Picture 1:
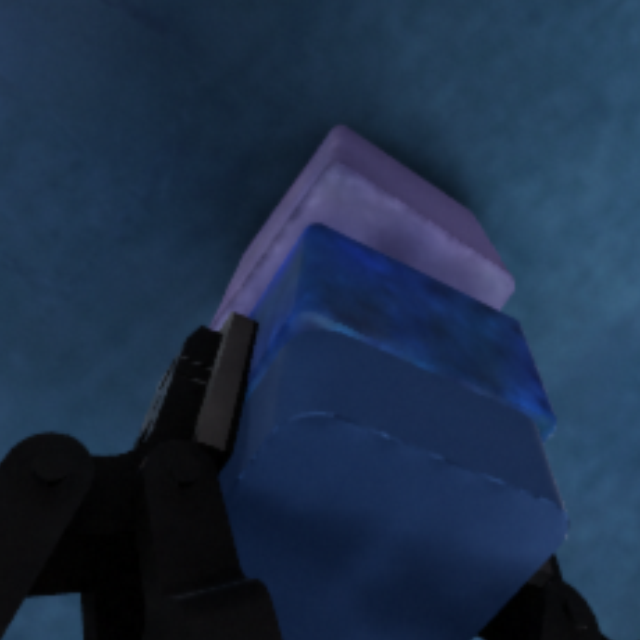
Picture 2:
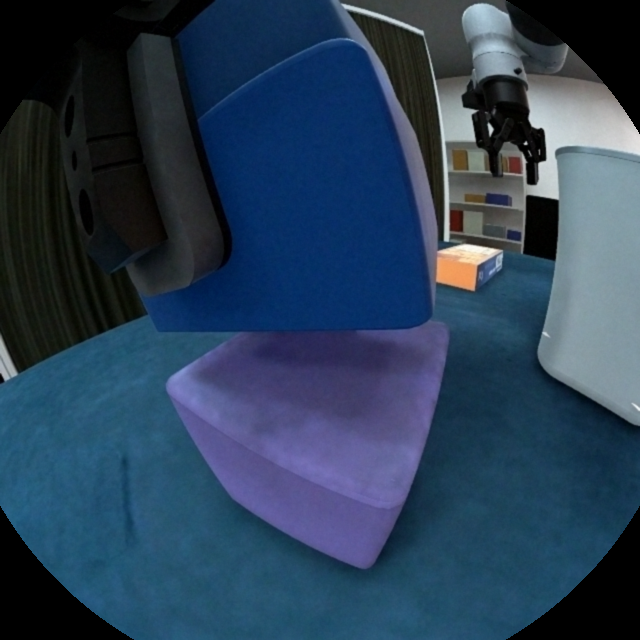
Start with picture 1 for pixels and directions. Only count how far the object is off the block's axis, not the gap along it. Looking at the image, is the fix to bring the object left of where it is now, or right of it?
The fix is to bring it right.

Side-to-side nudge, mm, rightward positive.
1.2 mm

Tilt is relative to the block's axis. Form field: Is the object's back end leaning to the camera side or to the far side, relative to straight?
The back end leans 11° to the far side.

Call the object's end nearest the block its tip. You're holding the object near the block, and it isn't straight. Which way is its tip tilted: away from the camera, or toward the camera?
toward

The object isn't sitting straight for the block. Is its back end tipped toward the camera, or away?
Away

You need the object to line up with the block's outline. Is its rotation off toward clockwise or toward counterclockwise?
It's off toward counterclockwise.

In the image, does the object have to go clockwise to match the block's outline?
Yes.

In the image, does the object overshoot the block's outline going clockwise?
No.
